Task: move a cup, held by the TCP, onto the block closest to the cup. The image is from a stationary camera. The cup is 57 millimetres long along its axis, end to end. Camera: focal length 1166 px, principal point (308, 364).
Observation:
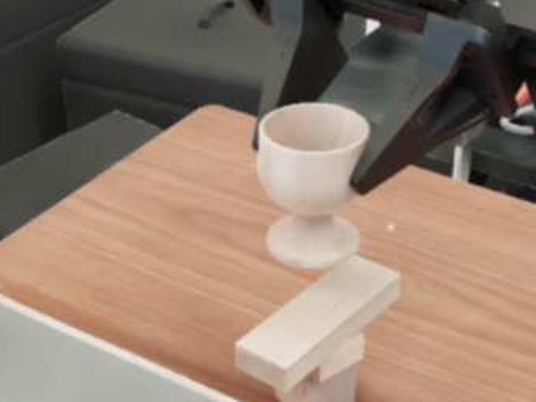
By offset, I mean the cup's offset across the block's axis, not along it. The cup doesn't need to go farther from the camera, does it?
No, it doesn't.

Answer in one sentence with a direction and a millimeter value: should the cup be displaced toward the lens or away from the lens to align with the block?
It should be displaced 4.7 mm toward the lens.
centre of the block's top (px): (320, 306)
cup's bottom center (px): (313, 243)
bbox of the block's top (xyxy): [233, 252, 402, 368]
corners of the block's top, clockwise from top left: (233, 342), (352, 252), (402, 273), (285, 368)
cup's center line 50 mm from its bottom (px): (314, 142)
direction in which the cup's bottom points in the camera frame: [-0.01, 0.78, 0.62]
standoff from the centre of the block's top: 31.7 mm
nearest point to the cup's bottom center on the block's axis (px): (321, 249)
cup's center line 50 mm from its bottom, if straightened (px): (314, 144)
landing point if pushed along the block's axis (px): (312, 300)
